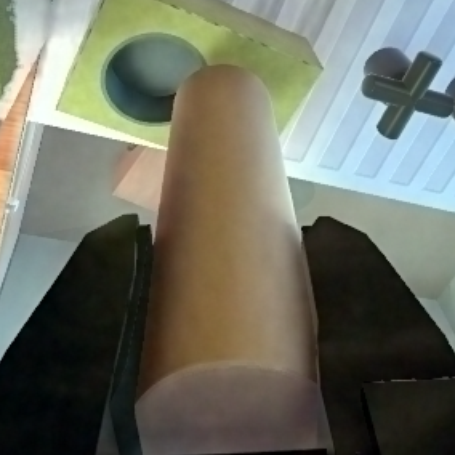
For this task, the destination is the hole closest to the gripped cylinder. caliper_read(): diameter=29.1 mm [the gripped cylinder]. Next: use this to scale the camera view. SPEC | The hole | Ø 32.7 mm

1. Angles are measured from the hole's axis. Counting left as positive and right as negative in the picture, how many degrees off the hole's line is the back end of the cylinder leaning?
4°
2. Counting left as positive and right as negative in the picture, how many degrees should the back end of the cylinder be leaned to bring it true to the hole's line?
-4°
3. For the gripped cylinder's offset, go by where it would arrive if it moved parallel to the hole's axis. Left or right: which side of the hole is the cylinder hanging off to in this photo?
right
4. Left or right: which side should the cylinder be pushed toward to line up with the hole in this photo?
left
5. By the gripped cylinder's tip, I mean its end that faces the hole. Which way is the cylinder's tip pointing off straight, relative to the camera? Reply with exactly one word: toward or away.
away
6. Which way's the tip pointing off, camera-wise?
Away from the camera.
